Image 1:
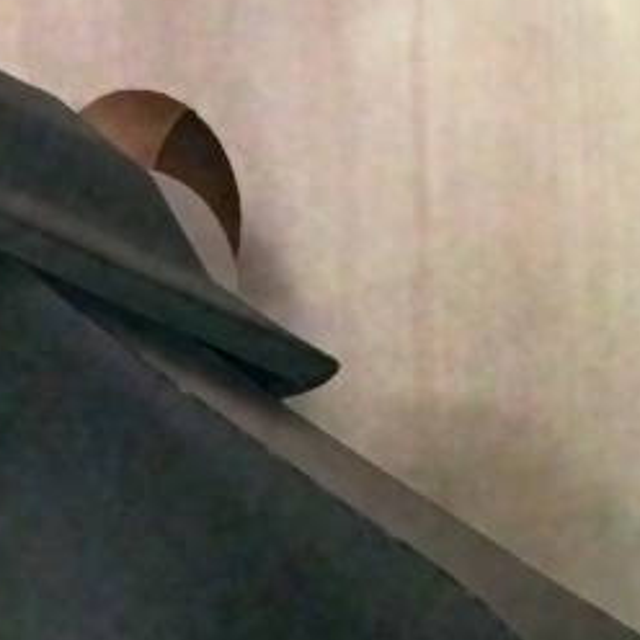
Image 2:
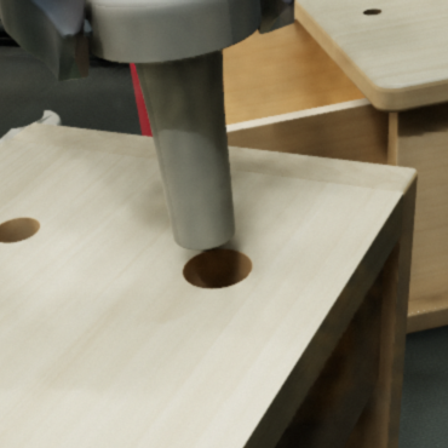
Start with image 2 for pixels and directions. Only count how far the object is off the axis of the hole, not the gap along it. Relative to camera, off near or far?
Far
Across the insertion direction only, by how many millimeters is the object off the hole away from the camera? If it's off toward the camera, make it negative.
+5.9 mm
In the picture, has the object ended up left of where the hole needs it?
Yes
